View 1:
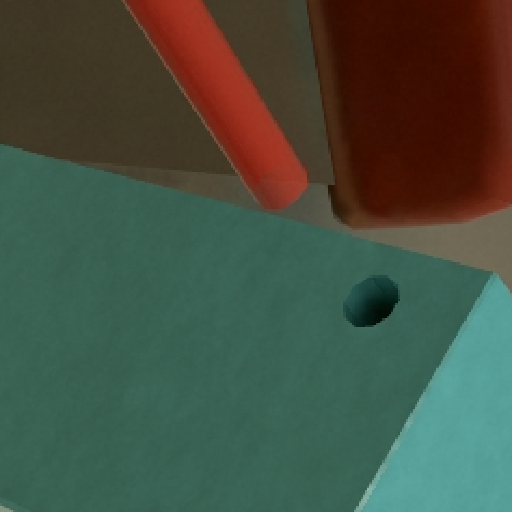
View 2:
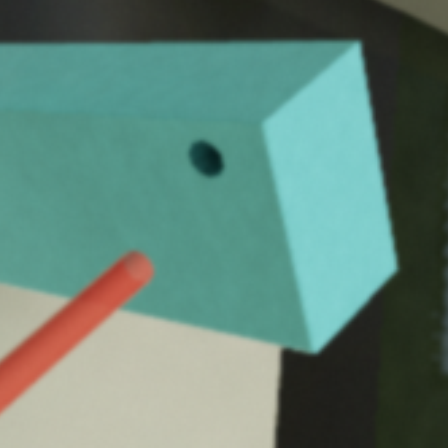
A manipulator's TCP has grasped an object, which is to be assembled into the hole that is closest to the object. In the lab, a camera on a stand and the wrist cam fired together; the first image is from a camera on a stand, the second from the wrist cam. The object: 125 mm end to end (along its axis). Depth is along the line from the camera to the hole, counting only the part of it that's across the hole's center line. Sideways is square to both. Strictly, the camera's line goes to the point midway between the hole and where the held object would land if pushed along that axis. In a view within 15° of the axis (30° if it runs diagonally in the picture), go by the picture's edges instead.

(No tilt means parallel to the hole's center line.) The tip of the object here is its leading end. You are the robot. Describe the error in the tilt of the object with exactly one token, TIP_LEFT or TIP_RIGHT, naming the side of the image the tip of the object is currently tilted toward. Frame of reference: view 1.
TIP_LEFT
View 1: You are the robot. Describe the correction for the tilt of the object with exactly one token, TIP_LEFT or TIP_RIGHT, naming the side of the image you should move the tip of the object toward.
TIP_RIGHT
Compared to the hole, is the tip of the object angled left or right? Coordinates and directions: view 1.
Left.
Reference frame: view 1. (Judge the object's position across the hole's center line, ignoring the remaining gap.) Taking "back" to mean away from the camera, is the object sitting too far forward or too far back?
too far forward
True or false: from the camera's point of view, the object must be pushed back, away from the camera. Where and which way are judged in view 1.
True
